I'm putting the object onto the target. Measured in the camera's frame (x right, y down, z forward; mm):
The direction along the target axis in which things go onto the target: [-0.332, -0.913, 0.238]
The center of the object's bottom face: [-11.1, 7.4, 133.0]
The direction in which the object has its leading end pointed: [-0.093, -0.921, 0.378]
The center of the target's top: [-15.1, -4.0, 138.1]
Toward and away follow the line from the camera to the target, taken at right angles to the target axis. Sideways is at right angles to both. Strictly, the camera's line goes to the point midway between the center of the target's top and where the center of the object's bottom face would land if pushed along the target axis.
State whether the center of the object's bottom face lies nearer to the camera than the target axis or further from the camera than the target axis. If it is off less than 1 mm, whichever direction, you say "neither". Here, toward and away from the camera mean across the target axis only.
nearer
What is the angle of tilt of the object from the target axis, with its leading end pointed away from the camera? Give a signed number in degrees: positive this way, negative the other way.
8
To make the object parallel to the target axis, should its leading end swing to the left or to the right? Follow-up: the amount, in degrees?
left, 14 degrees
